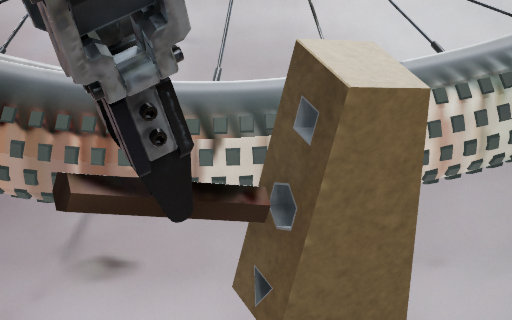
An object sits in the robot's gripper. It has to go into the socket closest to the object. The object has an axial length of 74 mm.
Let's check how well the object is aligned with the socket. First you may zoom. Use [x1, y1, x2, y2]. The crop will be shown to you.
[160, 120, 310, 270]
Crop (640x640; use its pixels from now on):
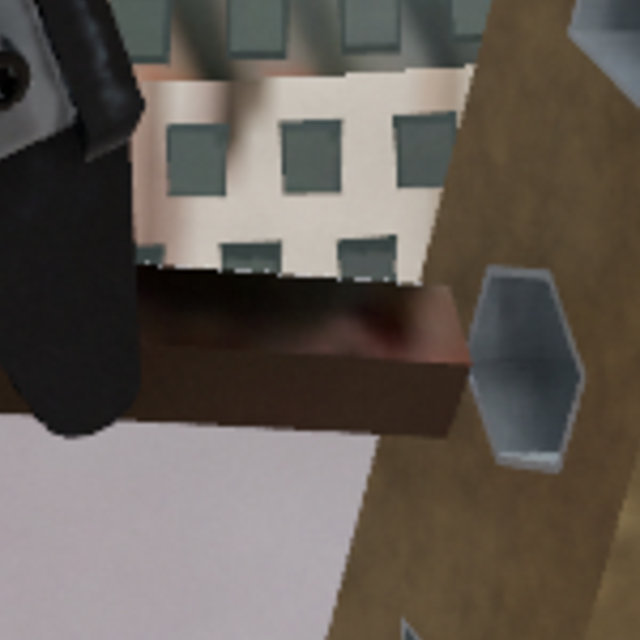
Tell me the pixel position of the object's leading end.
[423, 359]
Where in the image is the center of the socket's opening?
[523, 368]
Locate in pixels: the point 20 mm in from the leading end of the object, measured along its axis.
[212, 350]
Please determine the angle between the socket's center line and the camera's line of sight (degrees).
60 degrees
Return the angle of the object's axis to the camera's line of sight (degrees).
58 degrees
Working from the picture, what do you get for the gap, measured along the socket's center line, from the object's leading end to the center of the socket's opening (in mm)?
8 mm
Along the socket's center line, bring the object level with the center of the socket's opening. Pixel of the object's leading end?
[507, 356]
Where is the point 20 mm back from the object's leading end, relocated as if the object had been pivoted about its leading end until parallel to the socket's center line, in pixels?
[206, 367]
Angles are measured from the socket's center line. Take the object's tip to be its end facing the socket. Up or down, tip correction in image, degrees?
Up 4°
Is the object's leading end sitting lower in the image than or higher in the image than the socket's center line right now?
higher
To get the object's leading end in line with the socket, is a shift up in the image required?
no
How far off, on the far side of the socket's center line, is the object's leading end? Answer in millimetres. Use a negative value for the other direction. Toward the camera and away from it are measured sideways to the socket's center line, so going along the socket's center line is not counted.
3
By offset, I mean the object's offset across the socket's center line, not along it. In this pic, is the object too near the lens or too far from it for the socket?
Too far
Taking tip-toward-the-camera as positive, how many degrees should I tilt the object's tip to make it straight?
3 degrees
